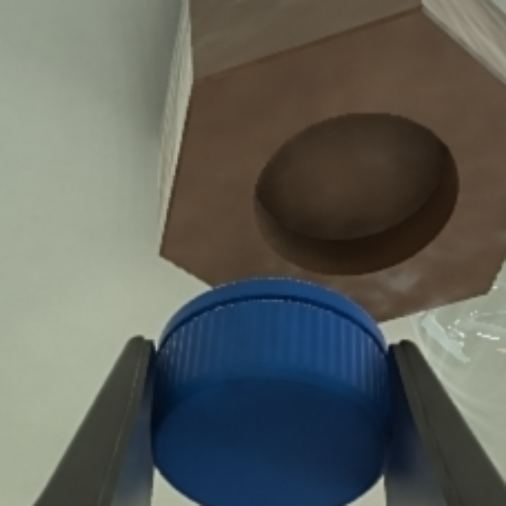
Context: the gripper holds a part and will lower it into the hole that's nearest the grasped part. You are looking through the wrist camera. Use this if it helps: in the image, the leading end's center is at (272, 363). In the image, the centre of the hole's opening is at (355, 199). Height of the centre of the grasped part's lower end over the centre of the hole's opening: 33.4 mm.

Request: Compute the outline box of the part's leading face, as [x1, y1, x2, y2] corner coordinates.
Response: [156, 277, 389, 437]
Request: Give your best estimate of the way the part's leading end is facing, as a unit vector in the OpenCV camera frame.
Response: [0.06, -0.71, 0.70]
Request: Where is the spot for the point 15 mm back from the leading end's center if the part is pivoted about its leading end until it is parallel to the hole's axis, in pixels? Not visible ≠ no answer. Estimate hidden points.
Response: (281, 454)
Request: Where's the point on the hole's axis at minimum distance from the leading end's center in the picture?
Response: (389, 359)
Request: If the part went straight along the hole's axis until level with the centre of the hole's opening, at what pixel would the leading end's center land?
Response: (255, 202)
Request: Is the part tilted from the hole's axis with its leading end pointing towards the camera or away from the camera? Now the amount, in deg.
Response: Away, 1°
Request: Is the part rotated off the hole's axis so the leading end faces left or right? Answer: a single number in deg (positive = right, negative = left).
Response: 6
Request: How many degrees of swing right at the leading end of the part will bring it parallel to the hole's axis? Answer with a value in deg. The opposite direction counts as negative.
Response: -6
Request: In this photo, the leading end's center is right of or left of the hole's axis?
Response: Left
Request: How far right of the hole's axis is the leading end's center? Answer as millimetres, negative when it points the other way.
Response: -15.1
